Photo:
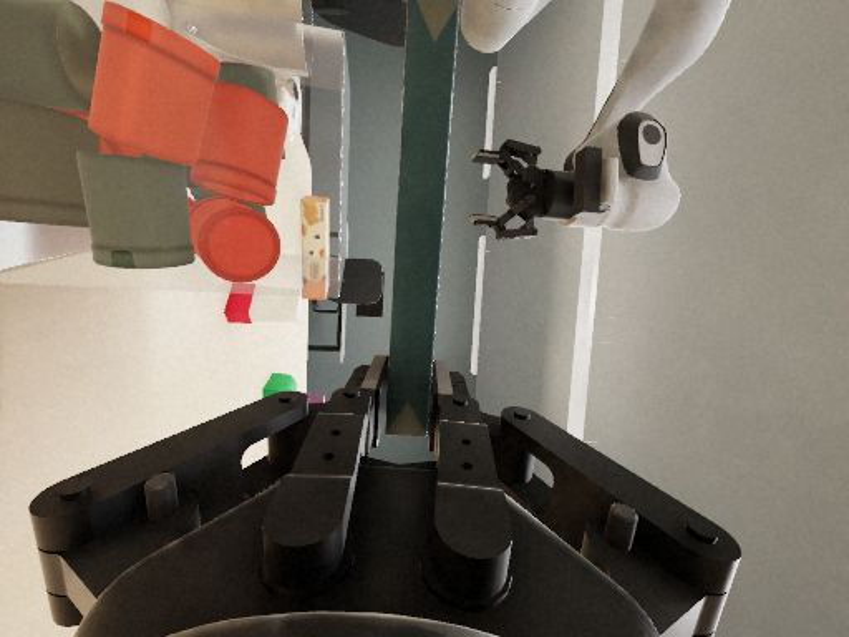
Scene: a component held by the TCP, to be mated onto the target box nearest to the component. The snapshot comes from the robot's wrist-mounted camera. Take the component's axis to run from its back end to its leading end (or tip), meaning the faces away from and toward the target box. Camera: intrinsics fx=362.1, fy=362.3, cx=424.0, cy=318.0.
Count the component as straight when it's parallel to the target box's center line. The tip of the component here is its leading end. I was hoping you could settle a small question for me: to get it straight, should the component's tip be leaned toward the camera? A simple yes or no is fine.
Yes

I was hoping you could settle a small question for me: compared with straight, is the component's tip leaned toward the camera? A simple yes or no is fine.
No

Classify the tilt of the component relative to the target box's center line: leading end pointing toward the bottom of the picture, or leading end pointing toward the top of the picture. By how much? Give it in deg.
down, 1 degree

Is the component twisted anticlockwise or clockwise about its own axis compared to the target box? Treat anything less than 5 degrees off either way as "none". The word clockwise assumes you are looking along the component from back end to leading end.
clockwise

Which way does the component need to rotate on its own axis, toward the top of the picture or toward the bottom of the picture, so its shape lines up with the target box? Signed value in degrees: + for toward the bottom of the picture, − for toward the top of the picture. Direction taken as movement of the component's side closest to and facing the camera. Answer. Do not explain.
6
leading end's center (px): (406, 238)
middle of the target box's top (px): (345, 180)
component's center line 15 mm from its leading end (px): (438, 241)
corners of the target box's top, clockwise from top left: (345, 28), (350, 91), (346, 258), (339, 300)
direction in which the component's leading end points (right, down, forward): [-1.00, -0.08, 0.02]
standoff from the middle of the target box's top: 28.3 mm
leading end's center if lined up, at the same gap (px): (410, 187)
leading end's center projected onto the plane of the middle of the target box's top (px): (344, 233)
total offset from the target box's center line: 22.7 mm
